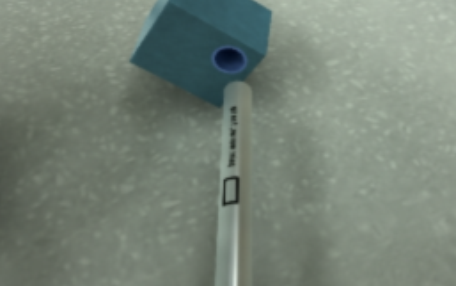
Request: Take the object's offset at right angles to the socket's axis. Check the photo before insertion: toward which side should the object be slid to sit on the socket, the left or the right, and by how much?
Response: The left, 5.6 mm
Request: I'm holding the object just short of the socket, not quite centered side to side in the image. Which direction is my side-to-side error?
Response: Rightward.
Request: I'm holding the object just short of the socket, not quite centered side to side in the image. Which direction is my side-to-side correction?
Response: Leftward.
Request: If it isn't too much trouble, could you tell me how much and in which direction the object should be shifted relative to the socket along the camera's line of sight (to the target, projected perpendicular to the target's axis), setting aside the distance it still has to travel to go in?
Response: 3.4 mm away from the camera
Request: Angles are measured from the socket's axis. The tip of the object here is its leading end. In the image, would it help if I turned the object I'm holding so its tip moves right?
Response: Yes
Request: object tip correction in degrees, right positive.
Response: 6
